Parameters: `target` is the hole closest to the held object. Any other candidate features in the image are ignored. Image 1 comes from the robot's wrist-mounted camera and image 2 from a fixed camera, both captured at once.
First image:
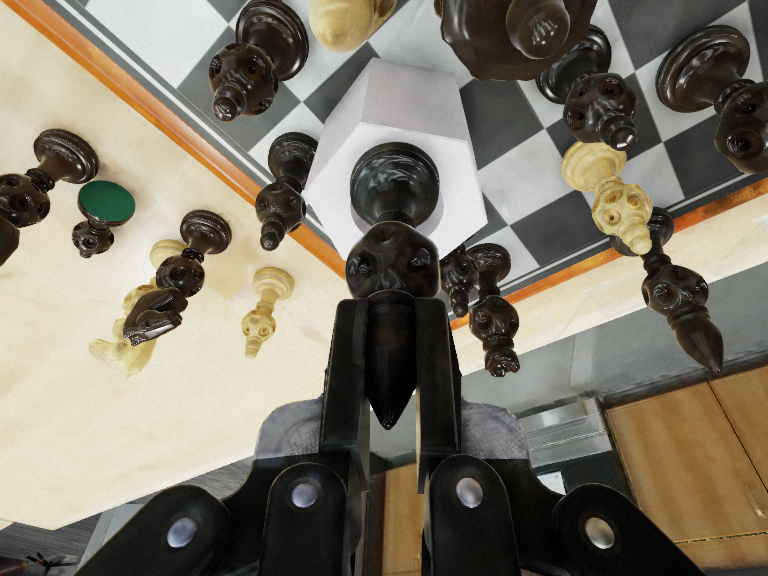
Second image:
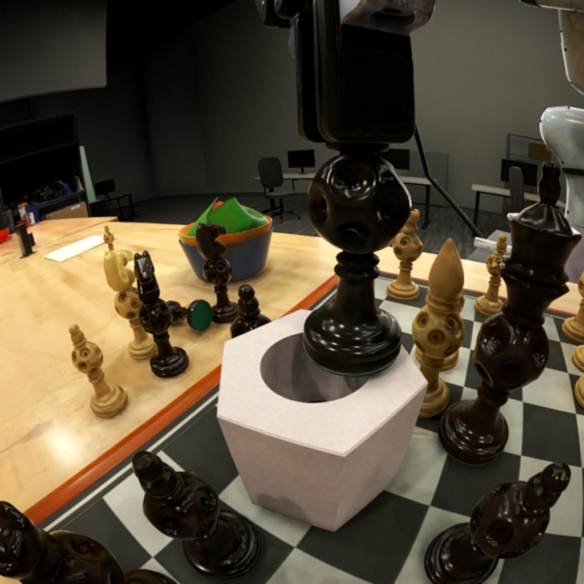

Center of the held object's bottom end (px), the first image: (395, 182)
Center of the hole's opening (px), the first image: (397, 209)
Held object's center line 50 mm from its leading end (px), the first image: (393, 283)
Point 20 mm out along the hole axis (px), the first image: (395, 243)
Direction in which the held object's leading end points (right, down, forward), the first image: [0.03, -0.71, 0.70]
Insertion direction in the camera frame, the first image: [0.04, -0.72, 0.69]
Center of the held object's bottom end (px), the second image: (352, 344)
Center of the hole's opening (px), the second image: (316, 362)
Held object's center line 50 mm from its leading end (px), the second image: (359, 185)
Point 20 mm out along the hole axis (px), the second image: (315, 307)
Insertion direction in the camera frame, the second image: [0.07, 0.89, 0.44]
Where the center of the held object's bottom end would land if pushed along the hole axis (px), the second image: (352, 350)
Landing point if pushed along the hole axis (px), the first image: (395, 178)
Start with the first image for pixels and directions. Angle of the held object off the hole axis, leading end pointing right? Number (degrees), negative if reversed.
-0.9
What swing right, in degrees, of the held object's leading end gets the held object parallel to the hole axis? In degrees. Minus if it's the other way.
0.9
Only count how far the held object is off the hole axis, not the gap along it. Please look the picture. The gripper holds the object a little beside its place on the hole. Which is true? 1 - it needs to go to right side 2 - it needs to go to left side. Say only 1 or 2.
1
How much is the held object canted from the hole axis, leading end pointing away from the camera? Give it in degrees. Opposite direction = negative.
0.9
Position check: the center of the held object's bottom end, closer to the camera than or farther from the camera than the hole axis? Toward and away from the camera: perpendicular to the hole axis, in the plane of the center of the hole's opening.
Closer
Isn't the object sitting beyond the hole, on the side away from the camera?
No
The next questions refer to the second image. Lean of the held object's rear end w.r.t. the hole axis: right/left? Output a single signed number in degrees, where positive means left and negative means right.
-1.1
